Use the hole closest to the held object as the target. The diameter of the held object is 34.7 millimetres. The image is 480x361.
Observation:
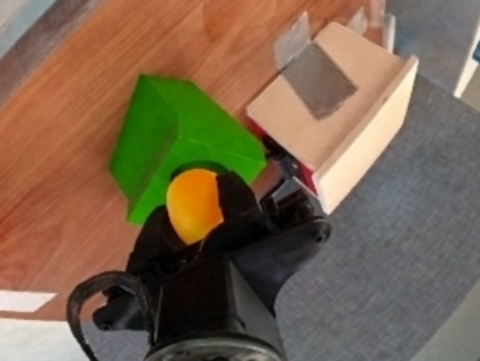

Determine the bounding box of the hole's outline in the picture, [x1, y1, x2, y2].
[168, 160, 231, 201]
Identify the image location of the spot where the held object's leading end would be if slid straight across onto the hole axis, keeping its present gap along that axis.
(201, 196)
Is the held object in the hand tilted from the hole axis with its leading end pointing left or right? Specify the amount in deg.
2 degrees right
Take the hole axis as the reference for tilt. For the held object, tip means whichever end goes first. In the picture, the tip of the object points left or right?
right
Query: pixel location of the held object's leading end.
(198, 197)
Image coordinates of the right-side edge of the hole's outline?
(231, 179)
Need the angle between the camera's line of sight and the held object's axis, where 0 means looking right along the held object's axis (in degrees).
25
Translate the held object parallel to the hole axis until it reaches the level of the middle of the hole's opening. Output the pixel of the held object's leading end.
(197, 182)
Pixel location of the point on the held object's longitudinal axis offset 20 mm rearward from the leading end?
(198, 213)
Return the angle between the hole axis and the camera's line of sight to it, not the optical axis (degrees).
48
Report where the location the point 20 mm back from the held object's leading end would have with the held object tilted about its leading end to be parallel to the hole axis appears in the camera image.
(200, 226)
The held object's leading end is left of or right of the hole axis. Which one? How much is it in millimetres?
1.8 mm left
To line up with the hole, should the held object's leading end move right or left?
Right
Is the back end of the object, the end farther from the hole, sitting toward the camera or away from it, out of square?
Toward the camera
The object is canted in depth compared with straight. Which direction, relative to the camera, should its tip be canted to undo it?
Toward the camera
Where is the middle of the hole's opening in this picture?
(200, 182)
